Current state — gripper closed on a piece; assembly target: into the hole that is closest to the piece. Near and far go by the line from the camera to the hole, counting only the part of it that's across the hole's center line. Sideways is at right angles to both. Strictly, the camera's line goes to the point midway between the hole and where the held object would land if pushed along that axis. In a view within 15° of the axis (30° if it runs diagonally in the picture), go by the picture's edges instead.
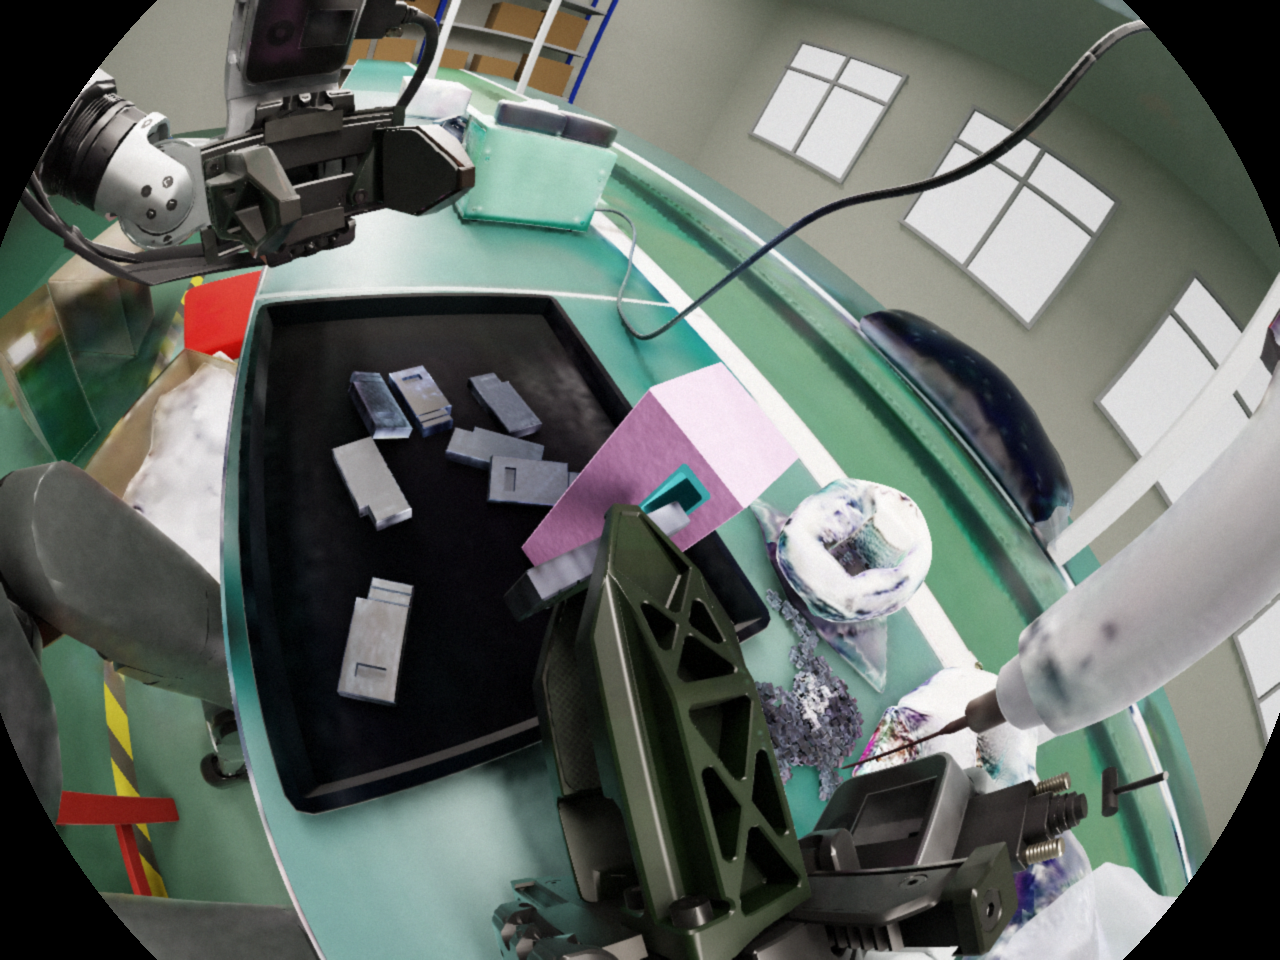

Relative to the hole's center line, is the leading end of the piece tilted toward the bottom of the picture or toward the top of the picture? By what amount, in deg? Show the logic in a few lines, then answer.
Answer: Leading end at (661, 528)
30 mm back along its center line: (565, 578)
If it were straight, that would be at (574, 593)
The difference has a component of 17.9 px toward the top of the picture
At about 4.96 px/mm, that's 17.9 / 4.96 = 3.6 mm
Its tail end leans asin(3.6 / 30) = 7° that way, so its leading end points toward the bottom of the picture
Answer: 7 deg down
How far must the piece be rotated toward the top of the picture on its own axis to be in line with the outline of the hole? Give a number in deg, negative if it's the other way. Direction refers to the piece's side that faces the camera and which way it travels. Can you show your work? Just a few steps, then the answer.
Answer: Across its leading end, its midline runs from (654, 518) to (668, 539)
Matched to the hole, that would run from (654, 518) to (668, 539)
So it's rolled about 0°
Answer: 0
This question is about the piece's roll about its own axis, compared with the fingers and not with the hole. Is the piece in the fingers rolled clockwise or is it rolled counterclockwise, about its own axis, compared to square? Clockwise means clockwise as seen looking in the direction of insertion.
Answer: Clockwise
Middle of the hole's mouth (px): (668, 505)
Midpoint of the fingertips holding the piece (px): (590, 536)
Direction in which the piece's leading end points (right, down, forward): [0.68, -0.27, 0.69]
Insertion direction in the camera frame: [0.61, -0.37, 0.70]
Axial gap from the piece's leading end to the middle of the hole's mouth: 4.9 mm
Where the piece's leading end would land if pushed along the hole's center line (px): (673, 520)
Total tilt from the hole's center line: 7 deg
